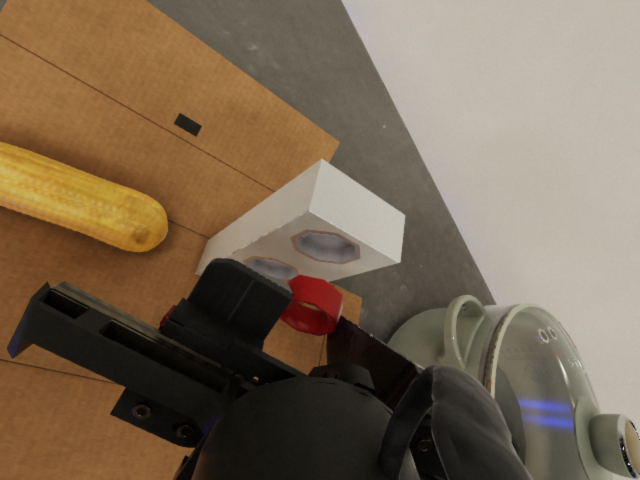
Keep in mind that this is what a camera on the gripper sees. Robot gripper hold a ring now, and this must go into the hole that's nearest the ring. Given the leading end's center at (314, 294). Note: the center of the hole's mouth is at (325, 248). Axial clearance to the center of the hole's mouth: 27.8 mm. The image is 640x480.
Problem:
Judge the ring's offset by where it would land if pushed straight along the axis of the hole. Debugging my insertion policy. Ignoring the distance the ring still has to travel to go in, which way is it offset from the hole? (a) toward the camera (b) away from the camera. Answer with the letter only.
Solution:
b
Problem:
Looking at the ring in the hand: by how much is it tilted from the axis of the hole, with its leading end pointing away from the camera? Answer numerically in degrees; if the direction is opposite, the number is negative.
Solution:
15
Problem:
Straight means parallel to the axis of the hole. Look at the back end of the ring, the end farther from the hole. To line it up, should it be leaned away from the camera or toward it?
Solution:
Away
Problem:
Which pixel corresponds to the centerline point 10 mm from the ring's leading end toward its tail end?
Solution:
(308, 310)
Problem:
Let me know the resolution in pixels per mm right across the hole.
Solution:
1.7
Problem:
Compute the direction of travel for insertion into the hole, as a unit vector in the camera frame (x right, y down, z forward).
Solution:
[0.20, -0.87, 0.45]
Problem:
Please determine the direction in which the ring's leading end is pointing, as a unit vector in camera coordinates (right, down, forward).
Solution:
[0.29, -0.70, 0.65]
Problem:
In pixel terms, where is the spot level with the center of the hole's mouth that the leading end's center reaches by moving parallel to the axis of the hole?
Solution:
(324, 249)
